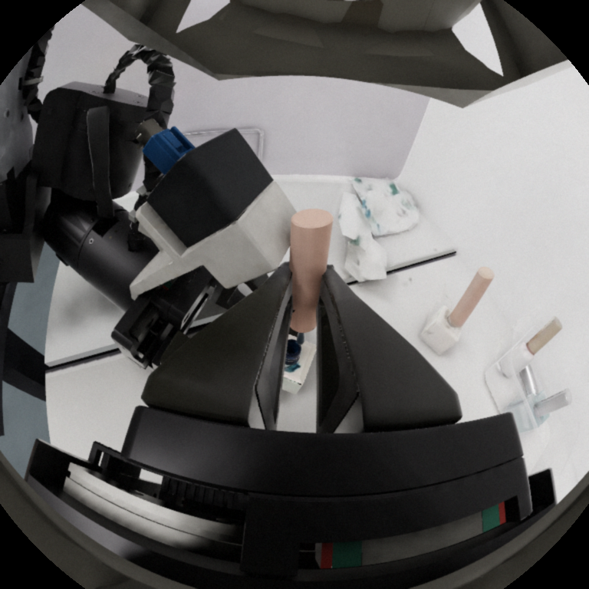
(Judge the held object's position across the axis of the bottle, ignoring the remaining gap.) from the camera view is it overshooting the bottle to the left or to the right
to the right

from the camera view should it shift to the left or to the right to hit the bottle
to the left

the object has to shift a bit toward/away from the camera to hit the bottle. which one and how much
toward, 4 mm

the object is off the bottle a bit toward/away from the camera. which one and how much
away, 4 mm

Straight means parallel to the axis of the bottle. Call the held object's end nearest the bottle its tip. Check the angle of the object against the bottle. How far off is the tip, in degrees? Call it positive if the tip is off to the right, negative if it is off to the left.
+7.7°

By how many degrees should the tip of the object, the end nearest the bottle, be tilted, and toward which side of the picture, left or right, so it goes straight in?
7.7° to the left
